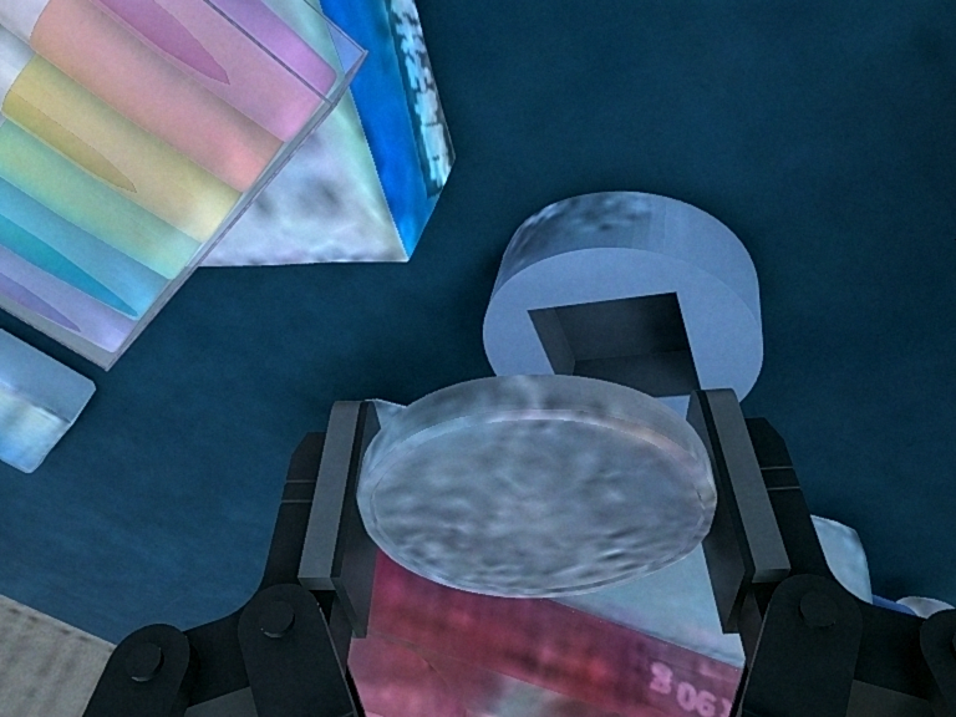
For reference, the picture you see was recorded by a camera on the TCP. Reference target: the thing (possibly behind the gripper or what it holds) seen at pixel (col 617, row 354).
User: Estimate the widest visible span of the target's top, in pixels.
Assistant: 280 px

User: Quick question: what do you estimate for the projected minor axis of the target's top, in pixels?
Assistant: 188 px

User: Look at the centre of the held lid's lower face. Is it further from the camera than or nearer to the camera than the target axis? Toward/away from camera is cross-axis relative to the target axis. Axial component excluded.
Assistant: Nearer

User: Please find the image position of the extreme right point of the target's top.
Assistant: (759, 376)

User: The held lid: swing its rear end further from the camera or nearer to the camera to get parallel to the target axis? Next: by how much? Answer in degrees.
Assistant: Further, 1 degree

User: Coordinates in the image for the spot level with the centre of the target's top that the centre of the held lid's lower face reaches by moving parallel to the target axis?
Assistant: (566, 322)

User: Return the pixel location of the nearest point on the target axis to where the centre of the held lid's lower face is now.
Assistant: (596, 518)

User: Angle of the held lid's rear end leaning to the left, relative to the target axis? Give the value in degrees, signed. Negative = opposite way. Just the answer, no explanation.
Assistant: -11

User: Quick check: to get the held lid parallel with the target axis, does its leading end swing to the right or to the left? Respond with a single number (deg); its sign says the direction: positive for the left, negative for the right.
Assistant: -11

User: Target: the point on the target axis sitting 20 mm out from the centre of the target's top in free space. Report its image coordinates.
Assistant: (607, 427)

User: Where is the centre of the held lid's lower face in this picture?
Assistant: (535, 484)
